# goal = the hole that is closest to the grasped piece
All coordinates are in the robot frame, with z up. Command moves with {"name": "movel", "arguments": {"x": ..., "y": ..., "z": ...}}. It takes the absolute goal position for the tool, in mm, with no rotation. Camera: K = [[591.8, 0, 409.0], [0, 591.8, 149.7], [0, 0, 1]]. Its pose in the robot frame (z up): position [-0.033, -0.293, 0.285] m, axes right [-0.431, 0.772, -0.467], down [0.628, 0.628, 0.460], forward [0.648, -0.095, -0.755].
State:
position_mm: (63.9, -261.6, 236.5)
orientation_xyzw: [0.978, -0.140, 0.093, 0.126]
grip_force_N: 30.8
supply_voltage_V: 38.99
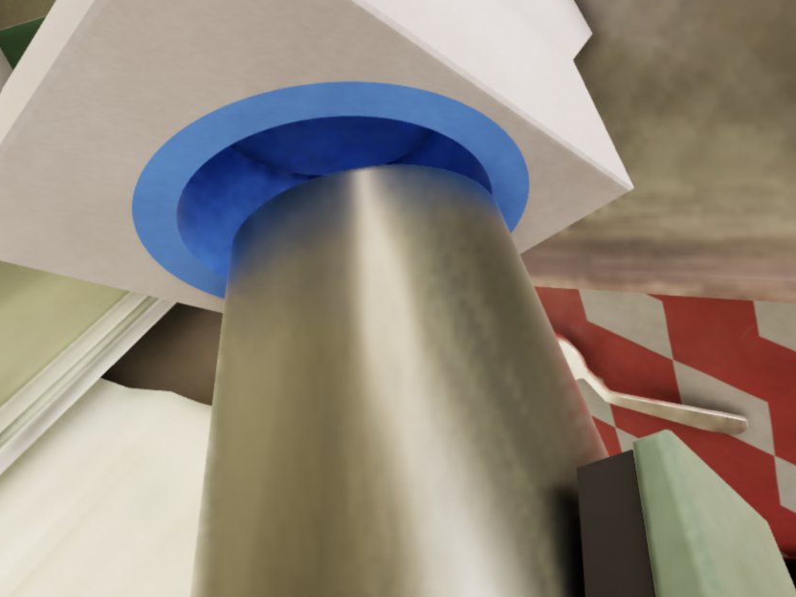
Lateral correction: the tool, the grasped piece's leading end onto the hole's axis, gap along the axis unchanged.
{"name": "movel", "arguments": {"x": 64.0, "y": -266.1, "z": 240.3}}

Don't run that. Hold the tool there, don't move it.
{"name": "movel", "arguments": {"x": 63.9, "y": -261.6, "z": 236.5}}
